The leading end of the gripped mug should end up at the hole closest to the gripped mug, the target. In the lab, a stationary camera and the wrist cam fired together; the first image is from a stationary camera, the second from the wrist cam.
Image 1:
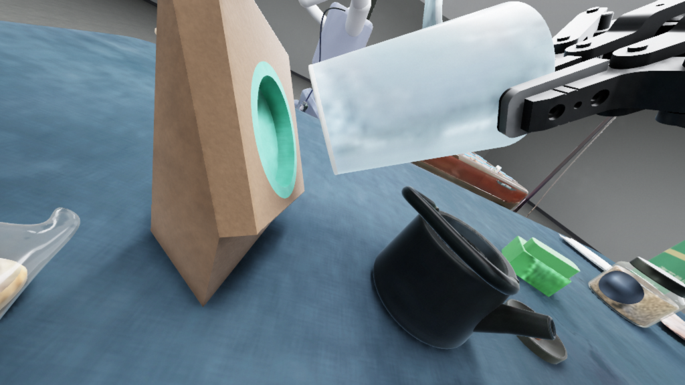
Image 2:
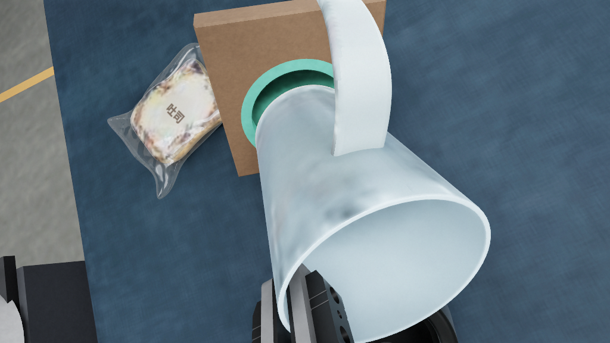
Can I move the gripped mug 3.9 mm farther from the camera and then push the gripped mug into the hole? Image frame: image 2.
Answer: Not yet. Swing the gripped mug's back end 5° left and 7° farther from the camera, pivoting on its leading end. Then make that move, and push it straight in.
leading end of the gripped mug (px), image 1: [322, 124]
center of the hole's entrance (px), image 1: [280, 134]
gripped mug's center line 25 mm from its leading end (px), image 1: [363, 114]
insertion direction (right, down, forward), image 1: [-1.00, 0.08, 0.04]
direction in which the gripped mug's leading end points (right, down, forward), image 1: [-0.97, 0.23, 0.00]
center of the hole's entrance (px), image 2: [301, 115]
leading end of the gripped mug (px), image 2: [308, 135]
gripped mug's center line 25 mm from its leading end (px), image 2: [320, 158]
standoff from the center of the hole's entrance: 26.5 mm
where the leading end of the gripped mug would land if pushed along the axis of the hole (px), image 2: [299, 111]
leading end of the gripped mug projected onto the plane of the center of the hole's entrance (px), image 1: [278, 128]

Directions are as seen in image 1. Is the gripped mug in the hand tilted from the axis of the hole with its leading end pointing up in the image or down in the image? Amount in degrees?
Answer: 8° down
